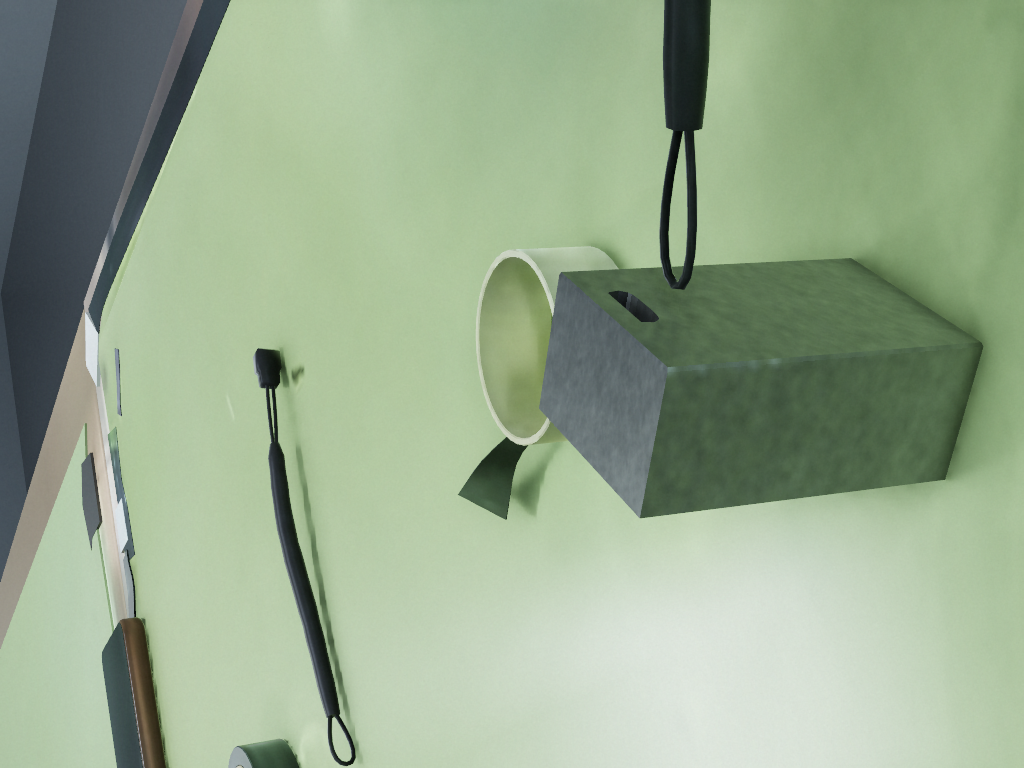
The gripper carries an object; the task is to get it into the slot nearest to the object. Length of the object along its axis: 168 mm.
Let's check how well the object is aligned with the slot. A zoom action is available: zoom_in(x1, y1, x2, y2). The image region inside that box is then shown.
zoom_in(540, 0, 900, 360)
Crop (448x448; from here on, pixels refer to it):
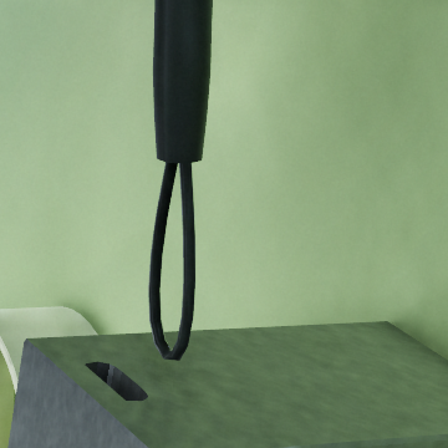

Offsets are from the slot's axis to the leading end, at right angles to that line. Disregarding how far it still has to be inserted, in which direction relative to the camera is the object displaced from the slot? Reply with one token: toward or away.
away

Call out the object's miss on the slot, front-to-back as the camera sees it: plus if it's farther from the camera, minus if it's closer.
+2.9 mm

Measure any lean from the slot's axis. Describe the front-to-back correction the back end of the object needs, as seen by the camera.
Leaning away from the camera

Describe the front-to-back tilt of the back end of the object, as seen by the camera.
Leaning toward the camera

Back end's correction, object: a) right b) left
a

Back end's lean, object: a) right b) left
b

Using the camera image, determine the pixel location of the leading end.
[168, 360]

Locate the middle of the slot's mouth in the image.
[118, 380]

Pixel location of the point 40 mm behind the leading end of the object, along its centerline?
[194, 24]

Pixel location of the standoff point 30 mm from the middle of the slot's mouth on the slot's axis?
[162, 134]

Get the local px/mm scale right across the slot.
8.5

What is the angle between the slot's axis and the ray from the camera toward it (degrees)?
68°

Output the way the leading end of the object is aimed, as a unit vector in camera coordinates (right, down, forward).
[-0.02, 0.89, 0.46]

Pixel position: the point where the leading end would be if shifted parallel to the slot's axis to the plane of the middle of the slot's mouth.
[164, 379]

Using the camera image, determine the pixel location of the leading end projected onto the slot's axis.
[122, 361]

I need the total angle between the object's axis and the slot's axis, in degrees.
6°
